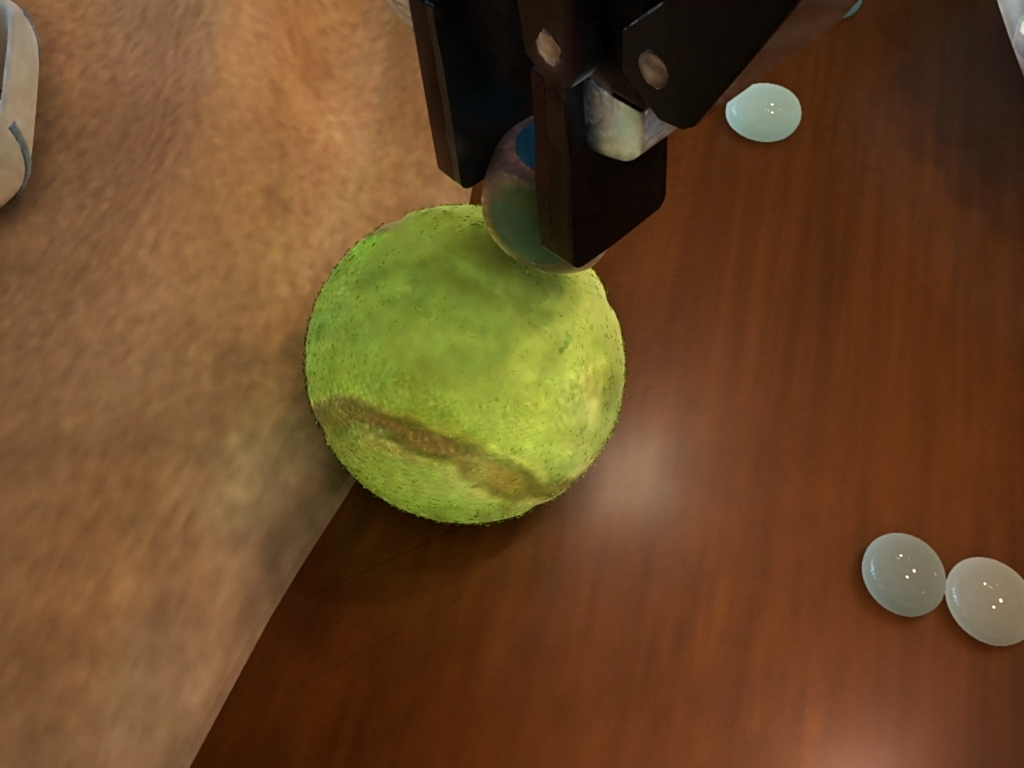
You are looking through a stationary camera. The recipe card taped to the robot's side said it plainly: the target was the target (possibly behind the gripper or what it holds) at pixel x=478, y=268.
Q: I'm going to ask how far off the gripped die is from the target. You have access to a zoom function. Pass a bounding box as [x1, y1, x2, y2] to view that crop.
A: [350, 50, 750, 450]
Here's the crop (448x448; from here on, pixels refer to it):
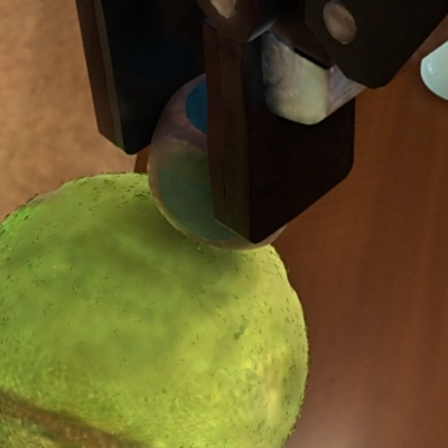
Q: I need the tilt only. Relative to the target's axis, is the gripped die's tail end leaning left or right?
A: left
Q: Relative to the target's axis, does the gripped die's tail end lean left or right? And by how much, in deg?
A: left, 11°
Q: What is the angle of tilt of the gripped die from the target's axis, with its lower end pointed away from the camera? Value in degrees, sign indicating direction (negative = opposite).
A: -5
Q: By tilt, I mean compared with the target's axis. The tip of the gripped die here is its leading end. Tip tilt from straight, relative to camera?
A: 5° toward the camera.
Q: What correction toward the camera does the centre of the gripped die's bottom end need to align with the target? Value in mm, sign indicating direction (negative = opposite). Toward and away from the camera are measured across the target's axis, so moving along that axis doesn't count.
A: 6.0
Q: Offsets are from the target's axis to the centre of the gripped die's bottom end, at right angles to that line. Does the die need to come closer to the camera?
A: Yes.
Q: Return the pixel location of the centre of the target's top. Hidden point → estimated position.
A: (143, 244)
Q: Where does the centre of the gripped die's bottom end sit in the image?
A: (229, 209)
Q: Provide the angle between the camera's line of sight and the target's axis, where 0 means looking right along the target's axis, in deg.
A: 38°
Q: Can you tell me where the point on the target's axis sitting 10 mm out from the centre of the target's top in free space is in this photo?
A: (150, 204)
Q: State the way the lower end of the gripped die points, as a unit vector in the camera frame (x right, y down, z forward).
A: [0.05, 0.62, 0.78]
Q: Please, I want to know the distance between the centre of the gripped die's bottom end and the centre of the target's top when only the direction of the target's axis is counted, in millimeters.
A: 5.6 mm
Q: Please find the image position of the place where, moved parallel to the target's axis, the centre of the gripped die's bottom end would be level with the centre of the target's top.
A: (223, 230)
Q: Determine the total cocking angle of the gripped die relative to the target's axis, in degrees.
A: 12°
